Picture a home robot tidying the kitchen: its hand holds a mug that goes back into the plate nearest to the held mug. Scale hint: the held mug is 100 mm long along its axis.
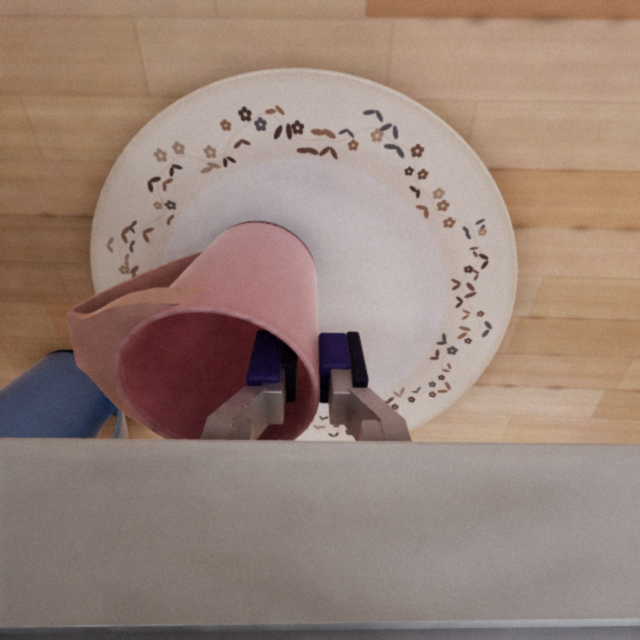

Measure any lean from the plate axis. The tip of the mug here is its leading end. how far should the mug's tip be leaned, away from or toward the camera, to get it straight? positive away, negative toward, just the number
+2°
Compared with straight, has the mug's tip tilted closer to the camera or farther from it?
Closer to the camera.
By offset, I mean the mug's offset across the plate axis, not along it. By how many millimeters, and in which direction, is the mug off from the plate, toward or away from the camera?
25.8 mm toward the camera
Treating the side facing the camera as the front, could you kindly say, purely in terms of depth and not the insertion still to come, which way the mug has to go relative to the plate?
Toward the back
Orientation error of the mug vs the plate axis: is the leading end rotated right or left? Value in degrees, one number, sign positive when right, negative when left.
-1
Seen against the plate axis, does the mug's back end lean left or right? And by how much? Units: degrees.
Right, 1°
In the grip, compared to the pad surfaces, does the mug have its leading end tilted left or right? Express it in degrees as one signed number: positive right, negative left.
3
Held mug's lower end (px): [262, 273]
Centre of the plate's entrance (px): [301, 319]
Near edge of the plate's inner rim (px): [374, 93]
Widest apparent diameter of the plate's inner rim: 414 px
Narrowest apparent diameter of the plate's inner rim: 365 px
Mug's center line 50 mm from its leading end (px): [245, 319]
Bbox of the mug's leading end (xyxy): [207, 221, 315, 318]
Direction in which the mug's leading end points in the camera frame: [0.02, -0.55, 0.83]
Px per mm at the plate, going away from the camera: 1.3
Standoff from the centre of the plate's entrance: 3.7 mm
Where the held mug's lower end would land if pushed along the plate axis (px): [263, 271]
